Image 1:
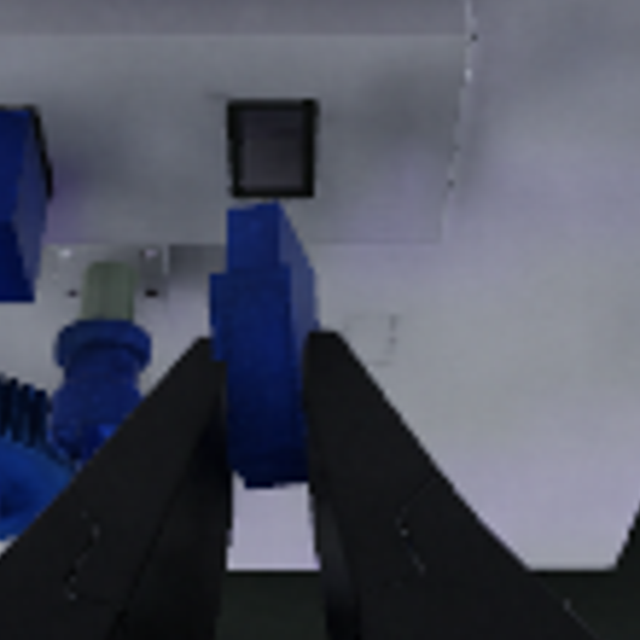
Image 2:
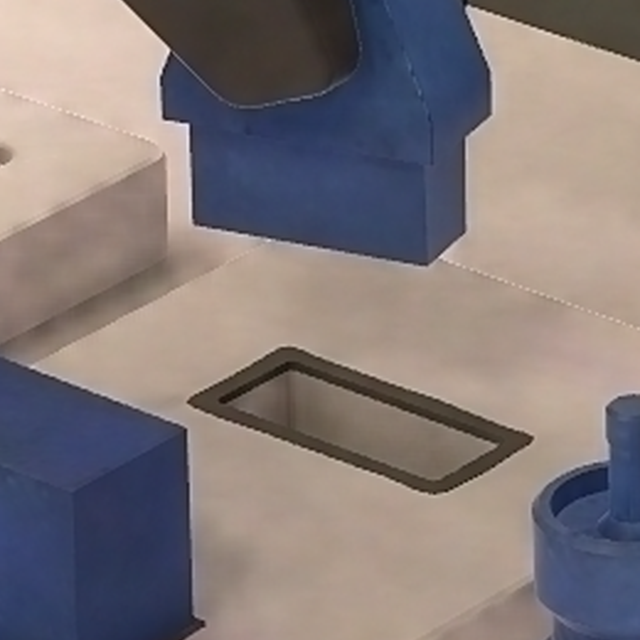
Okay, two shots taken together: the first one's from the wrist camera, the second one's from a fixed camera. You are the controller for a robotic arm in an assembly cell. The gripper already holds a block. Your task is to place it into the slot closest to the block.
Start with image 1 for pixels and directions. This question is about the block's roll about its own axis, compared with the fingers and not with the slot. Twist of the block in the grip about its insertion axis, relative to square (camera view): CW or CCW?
CCW

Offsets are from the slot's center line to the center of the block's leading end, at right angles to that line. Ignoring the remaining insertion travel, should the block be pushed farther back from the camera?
Yes.

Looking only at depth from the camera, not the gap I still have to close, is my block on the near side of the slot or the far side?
It's on the near side.

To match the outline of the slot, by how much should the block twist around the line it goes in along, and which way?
Clockwise, 15°.
